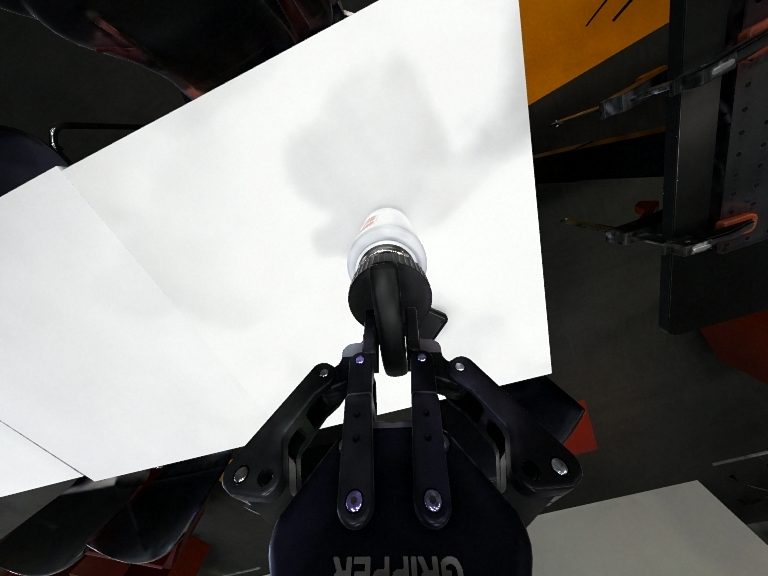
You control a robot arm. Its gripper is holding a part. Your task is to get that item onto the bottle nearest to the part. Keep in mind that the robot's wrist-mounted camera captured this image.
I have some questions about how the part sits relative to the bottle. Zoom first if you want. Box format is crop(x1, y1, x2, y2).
crop(320, 220, 460, 360)
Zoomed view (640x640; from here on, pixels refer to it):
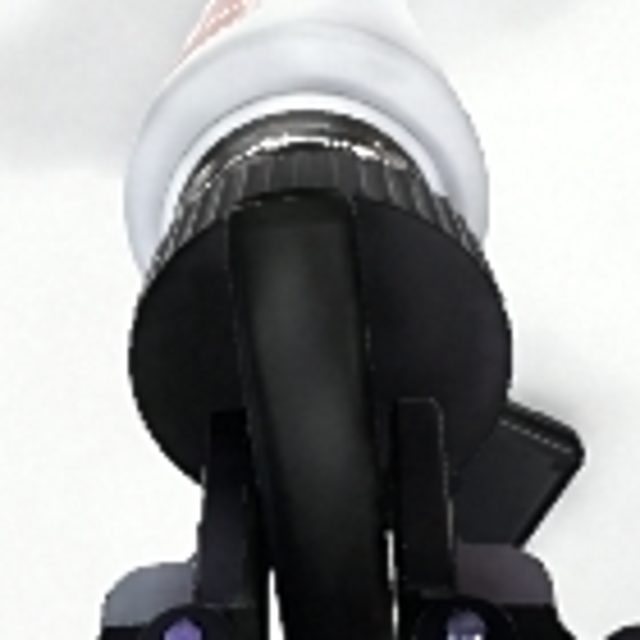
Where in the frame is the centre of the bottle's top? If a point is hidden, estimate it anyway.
(305, 267)
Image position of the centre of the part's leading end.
(318, 313)
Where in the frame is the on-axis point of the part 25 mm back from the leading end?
(320, 382)
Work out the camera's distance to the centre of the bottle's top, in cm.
22.4 cm
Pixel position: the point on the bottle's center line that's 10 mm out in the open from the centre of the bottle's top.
(305, 285)
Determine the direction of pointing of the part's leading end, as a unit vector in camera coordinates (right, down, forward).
[0.00, -0.48, 0.88]
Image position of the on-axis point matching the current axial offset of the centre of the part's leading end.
(305, 307)
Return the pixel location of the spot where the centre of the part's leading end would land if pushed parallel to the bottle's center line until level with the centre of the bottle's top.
(317, 272)
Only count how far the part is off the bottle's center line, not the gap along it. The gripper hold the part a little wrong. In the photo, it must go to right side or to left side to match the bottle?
Left side
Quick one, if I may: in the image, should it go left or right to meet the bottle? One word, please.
left
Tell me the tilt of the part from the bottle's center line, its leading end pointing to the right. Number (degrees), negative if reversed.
0
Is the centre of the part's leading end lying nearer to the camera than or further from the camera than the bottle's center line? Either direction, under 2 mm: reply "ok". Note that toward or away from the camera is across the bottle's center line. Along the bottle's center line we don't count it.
ok
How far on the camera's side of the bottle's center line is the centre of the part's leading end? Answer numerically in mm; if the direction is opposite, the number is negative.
-1
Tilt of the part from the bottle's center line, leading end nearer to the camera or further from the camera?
nearer
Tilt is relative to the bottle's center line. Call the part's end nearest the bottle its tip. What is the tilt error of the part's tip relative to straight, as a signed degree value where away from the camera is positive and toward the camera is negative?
-4°
